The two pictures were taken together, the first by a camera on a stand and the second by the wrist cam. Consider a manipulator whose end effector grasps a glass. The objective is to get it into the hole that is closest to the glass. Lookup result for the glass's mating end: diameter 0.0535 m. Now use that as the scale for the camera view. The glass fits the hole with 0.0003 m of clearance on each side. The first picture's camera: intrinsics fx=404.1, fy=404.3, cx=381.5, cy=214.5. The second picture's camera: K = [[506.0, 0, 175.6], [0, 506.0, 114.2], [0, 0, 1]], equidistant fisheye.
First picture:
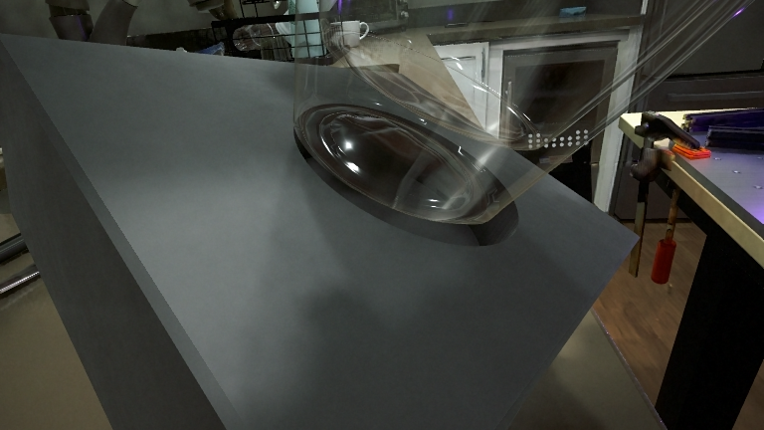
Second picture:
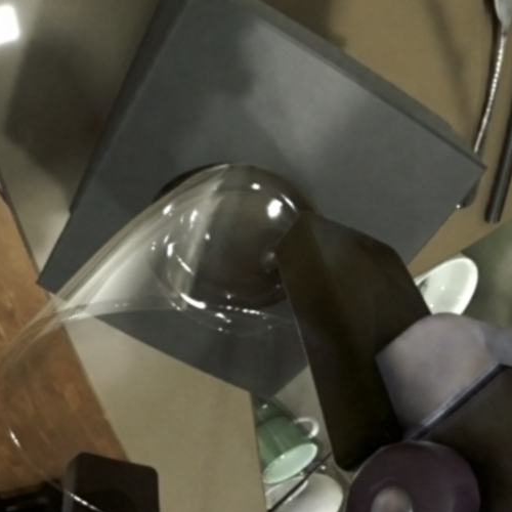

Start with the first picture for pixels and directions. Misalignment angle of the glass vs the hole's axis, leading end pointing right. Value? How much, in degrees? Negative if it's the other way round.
-1
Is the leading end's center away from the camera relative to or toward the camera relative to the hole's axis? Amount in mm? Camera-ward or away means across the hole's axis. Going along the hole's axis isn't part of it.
toward, 6.4 mm
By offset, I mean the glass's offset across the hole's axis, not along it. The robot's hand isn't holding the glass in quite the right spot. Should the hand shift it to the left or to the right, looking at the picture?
It should shift it to the right.
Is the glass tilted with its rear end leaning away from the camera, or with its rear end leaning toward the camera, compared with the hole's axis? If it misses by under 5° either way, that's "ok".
ok
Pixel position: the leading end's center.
[398, 158]
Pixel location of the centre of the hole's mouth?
[411, 163]
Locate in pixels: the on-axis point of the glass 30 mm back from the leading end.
[471, 13]
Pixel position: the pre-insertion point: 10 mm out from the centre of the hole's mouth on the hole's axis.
[430, 124]
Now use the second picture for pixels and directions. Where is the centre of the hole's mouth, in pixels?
[230, 245]
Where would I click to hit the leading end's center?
[240, 232]
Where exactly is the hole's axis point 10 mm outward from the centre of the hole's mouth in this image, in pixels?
[227, 264]
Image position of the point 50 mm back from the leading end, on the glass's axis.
[220, 359]
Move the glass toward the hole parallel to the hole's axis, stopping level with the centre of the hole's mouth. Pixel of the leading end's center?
[240, 227]
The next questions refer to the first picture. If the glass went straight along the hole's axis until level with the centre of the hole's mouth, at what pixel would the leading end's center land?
[394, 168]
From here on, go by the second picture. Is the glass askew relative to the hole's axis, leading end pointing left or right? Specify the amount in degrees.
right, 1°
